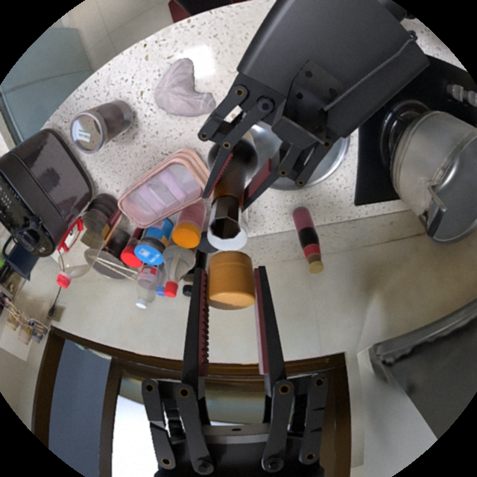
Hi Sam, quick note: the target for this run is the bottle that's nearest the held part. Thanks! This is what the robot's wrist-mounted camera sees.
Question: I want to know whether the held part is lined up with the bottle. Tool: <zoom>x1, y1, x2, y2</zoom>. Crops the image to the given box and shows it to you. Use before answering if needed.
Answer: <zoom>140, 170, 290, 320</zoom>
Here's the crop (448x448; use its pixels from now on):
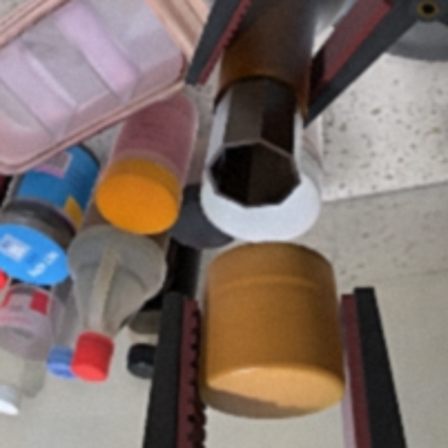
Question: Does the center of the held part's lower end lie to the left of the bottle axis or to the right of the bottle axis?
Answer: right
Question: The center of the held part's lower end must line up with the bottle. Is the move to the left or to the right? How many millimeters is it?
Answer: left, 7 mm
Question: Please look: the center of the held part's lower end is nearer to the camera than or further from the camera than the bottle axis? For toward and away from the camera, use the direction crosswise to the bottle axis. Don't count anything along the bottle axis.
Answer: further
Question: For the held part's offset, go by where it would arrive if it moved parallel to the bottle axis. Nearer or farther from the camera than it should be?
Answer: farther
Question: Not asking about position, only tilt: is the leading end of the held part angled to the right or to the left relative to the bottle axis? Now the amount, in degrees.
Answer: left, 5°
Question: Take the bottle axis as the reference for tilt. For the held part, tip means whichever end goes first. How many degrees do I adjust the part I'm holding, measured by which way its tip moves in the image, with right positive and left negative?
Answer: 5°
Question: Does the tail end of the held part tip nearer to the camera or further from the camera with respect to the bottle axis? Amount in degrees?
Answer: further, 4°
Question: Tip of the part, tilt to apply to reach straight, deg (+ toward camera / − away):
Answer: -4°
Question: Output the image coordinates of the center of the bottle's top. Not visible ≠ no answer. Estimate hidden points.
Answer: (252, 176)
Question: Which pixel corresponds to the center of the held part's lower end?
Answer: (269, 278)
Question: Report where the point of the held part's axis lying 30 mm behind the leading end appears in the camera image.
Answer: (272, 389)
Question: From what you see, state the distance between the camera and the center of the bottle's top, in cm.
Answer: 16.9 cm
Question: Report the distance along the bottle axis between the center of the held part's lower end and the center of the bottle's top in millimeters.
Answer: 34 mm
